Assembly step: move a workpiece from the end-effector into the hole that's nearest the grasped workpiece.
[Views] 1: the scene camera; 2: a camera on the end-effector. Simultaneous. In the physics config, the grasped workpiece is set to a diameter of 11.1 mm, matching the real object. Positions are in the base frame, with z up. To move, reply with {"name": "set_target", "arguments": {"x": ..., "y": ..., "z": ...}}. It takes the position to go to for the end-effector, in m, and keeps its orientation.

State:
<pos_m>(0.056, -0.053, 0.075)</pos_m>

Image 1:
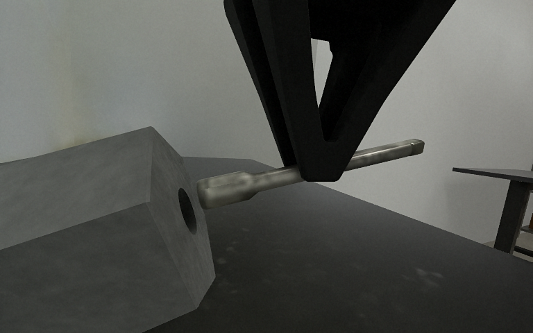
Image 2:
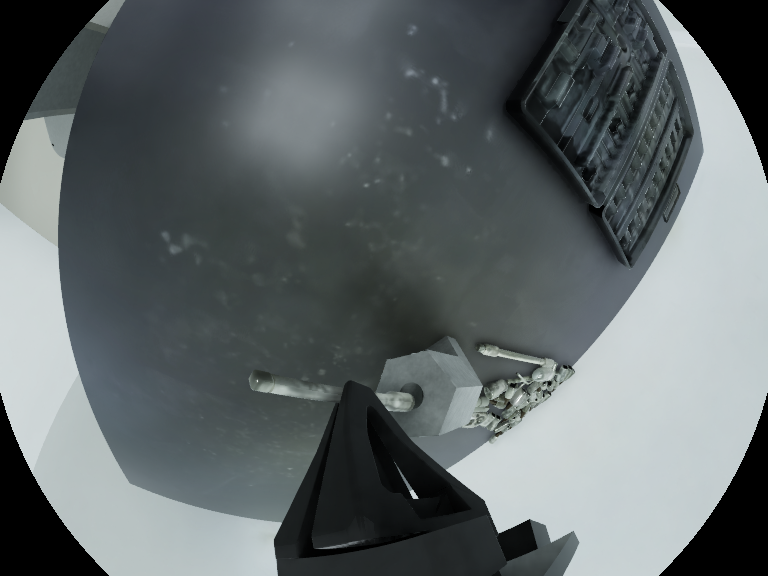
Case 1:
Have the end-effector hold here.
{"name": "set_target", "arguments": {"x": 0.056, "y": -0.053, "z": 0.075}}
